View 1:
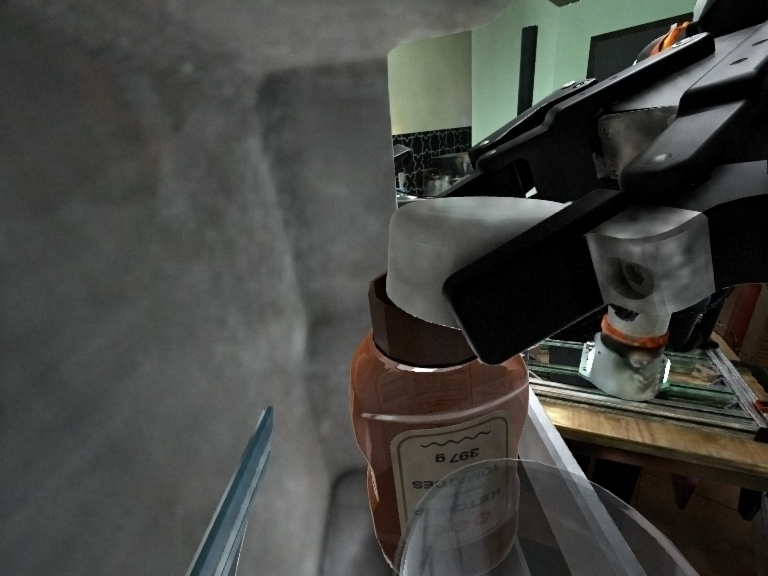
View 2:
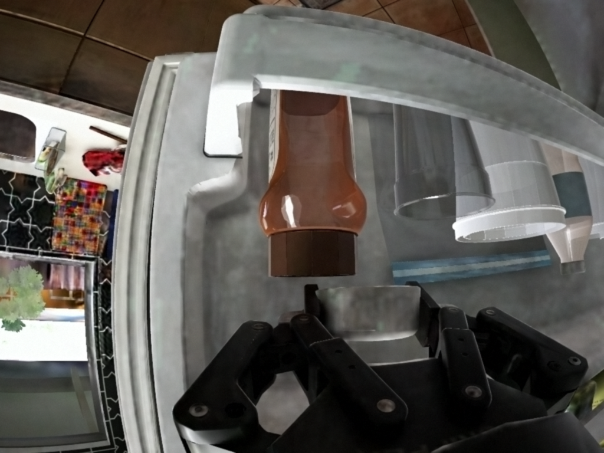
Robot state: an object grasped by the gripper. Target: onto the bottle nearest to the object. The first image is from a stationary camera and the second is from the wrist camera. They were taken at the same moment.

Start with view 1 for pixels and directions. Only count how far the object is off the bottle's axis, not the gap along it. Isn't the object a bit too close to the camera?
Yes
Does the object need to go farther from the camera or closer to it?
Farther from the camera, by 24.1 mm.
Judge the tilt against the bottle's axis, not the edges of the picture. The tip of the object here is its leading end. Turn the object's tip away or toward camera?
away
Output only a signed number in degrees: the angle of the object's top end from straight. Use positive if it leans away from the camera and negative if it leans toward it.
3.2
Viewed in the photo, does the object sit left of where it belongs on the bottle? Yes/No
No
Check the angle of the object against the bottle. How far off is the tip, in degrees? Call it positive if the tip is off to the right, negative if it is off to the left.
-4.7°
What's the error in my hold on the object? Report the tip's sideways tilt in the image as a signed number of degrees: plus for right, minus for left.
-4.7°
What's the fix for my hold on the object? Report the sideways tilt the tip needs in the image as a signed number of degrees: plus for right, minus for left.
4.7°
